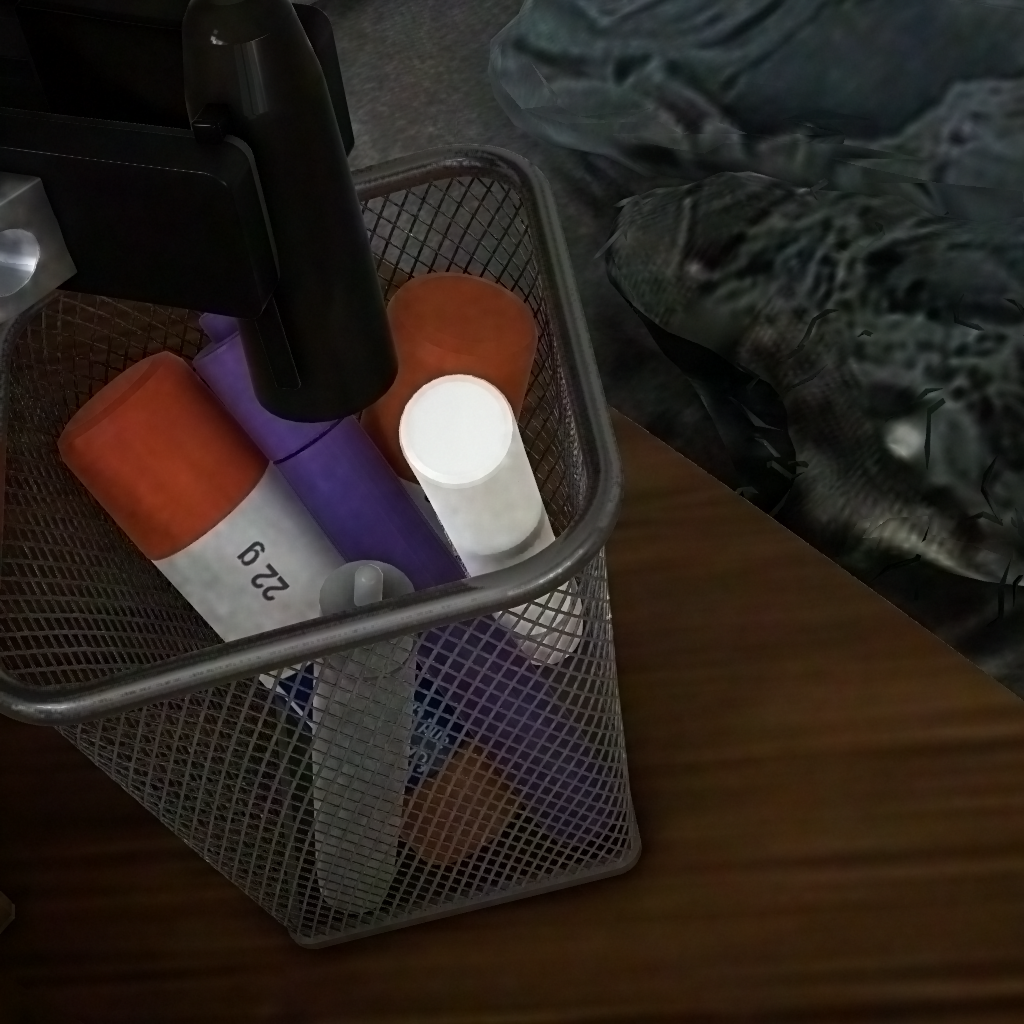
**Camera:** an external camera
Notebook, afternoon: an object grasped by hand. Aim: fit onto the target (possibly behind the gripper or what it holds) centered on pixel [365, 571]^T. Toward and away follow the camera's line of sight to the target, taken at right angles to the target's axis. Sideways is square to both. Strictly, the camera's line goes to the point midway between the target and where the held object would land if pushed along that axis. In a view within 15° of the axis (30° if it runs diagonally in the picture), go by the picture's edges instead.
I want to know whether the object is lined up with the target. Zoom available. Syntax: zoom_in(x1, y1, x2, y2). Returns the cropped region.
zoom_in(110, 110, 620, 620)
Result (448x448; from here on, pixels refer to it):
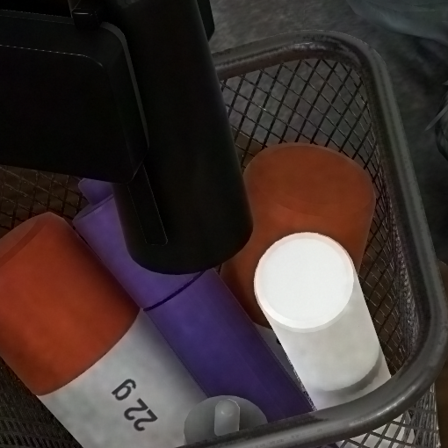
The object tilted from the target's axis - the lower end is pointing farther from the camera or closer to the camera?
Closer
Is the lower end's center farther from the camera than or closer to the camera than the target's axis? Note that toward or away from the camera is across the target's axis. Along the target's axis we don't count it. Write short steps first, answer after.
Lower end at (190, 233), target at (224, 404)
Gap along the axis ≈ 40.1 mm
Pushed straight on, it lands at (269, 404)
Its miss has a component of 19.7 px closer to the camera
Scale that way ≈ 4.5 px/mm
Offset = 19.7 / 4.5 = 4.4 mm
=> Closer
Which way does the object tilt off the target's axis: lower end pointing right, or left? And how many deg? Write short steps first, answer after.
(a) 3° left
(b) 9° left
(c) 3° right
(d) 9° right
Lower end at (190, 233)
30 mm back along its center line: (145, 55)
If it were straight, that would be at (116, 73)
The difference has a component of 34.4 px right
At about 7.69 px/mm, that's 34.4 / 7.69 = 4.5 mm
Its upper end leans asin(4.5 / 30) = 9° that way, so its lower end points left
=> b
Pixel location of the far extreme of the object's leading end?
(172, 198)
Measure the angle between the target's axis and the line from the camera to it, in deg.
43°
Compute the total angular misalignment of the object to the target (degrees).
9°
